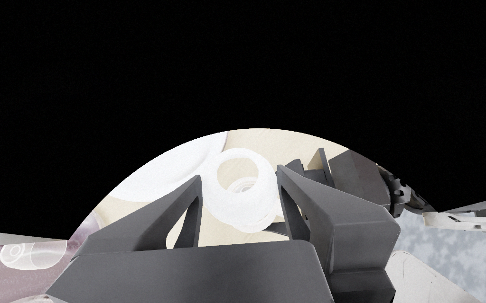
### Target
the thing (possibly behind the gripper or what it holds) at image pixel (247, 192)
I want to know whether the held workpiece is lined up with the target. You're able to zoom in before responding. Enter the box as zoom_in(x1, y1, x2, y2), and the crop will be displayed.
zoom_in(180, 120, 310, 250)
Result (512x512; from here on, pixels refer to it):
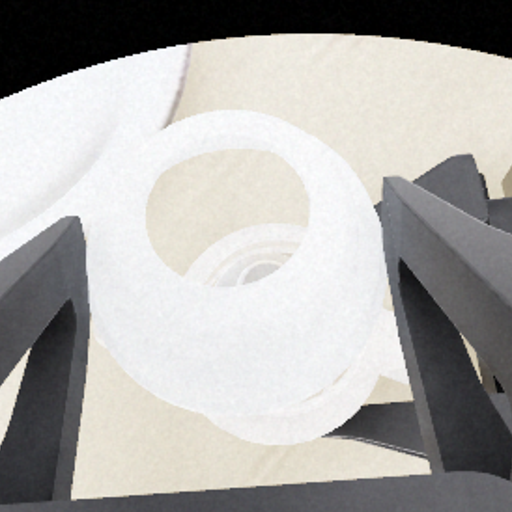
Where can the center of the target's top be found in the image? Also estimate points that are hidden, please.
(267,286)
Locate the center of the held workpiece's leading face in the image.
(236,264)
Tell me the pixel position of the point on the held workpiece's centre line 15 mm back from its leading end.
(230,229)
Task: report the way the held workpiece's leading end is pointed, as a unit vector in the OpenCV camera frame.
[0.05, 0.51, 0.86]
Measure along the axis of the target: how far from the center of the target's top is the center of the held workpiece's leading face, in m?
Can't tell exactly when looking along the axis: probably 0.002 to 0.020 m. A side view would settle it.
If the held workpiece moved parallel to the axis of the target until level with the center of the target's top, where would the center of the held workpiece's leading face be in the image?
(239,283)
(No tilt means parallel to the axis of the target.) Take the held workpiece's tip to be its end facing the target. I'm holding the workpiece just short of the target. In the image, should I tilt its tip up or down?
Up
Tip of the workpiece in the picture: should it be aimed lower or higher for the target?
higher
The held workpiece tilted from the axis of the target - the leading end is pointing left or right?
right
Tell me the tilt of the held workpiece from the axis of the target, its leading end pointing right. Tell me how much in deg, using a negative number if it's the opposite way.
2
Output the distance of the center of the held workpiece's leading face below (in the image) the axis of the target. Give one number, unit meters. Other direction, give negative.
-0.001
